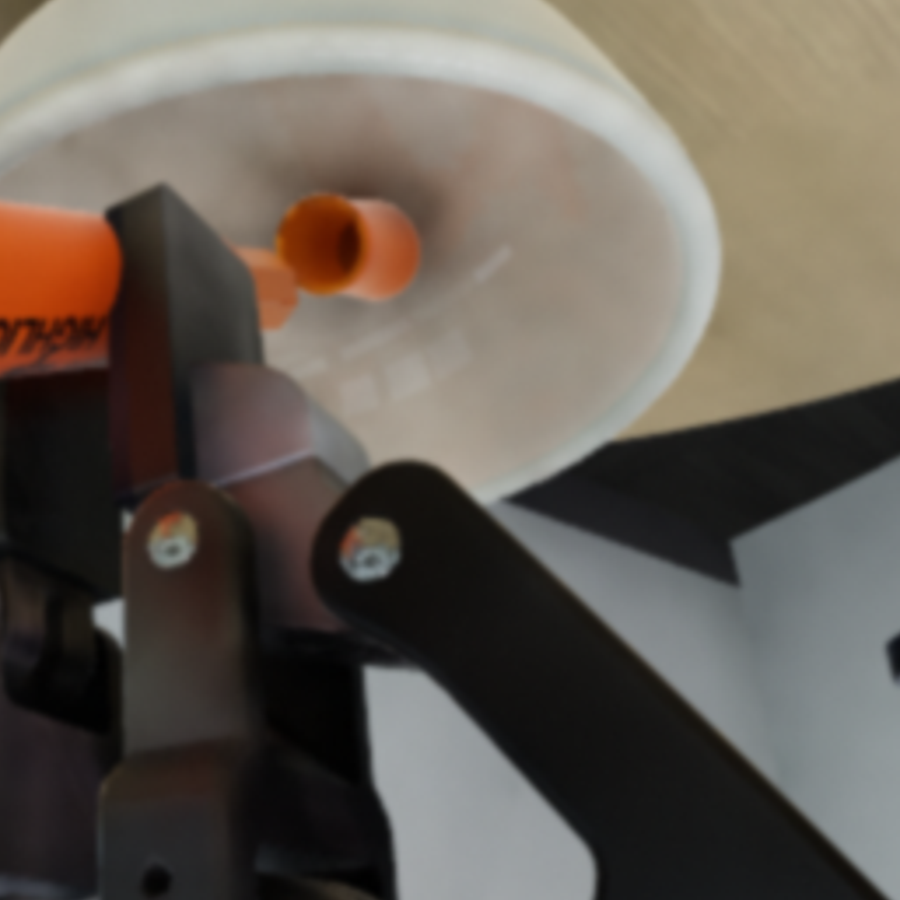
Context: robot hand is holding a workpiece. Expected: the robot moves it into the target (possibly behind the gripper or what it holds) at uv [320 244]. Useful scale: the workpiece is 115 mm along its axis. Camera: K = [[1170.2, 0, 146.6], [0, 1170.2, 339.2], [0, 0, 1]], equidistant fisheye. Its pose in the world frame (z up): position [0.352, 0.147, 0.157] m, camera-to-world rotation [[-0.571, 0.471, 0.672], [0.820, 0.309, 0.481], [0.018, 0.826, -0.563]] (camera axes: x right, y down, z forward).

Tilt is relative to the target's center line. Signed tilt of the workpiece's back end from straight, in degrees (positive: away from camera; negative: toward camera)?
-4°
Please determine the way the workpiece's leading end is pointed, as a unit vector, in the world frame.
[0.33, 0.79, -0.52]
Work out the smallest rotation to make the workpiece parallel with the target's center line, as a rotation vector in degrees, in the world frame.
[2, 1, 3]
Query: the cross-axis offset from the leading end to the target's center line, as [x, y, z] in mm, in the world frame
[-6.0, -1.6, -5.9]
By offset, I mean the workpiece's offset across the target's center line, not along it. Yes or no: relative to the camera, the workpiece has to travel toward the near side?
Yes
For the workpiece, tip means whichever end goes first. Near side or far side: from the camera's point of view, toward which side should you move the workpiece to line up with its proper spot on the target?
Near side
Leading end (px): [259, 291]
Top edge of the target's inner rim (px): [322, 201]
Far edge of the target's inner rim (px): [281, 242]
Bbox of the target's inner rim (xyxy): [281, 201, 361, 287]
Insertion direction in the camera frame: [0.51, -0.03, 0.86]
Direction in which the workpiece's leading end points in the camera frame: [0.45, -0.03, 0.89]
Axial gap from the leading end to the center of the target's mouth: 20.0 mm
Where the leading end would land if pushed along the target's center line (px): [308, 292]
